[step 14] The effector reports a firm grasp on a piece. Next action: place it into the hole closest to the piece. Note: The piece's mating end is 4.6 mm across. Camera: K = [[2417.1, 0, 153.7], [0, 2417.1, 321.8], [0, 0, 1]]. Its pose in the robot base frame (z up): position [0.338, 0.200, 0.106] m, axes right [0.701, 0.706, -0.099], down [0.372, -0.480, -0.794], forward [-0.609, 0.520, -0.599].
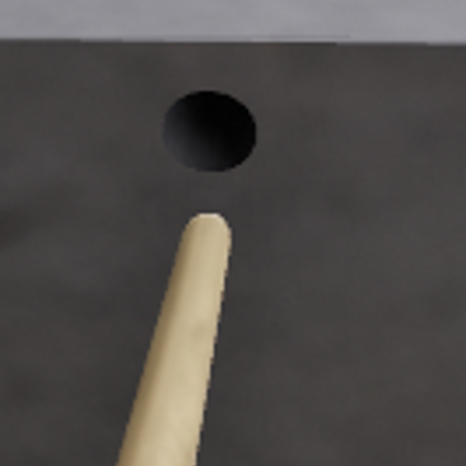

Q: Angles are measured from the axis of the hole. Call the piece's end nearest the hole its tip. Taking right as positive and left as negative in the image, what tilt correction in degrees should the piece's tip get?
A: -2°
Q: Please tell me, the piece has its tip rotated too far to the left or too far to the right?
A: Too far to the right.
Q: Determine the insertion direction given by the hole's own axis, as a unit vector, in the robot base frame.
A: [-0.64, 0.77, 0.00]
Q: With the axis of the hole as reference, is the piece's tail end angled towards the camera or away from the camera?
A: Towards
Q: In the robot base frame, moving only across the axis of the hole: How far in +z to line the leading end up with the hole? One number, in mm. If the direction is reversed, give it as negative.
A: -2
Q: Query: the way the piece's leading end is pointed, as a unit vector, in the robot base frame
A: [-0.62, 0.78, -0.08]
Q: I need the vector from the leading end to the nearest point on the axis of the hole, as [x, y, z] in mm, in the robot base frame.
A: [-1.1, -0.9, -1.7]
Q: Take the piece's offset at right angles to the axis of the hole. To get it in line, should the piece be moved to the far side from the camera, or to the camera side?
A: To the far side from the camera, 2 mm.
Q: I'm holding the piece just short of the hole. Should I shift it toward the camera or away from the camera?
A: I should shift it away from the camera.
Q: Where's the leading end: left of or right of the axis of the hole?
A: Right
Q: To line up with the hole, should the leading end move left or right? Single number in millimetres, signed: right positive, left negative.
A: -1
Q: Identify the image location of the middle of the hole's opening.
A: (209, 132)
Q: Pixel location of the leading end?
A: (209, 223)
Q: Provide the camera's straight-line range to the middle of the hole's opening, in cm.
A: 19.8 cm
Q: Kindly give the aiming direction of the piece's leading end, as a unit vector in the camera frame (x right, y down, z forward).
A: [0.13, -0.54, 0.83]
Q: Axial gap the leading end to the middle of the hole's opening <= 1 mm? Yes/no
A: No
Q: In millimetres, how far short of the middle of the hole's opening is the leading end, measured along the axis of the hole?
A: 16 mm
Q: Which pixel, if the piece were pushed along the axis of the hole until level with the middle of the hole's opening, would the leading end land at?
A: (224, 113)
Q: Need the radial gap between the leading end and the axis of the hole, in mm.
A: 2
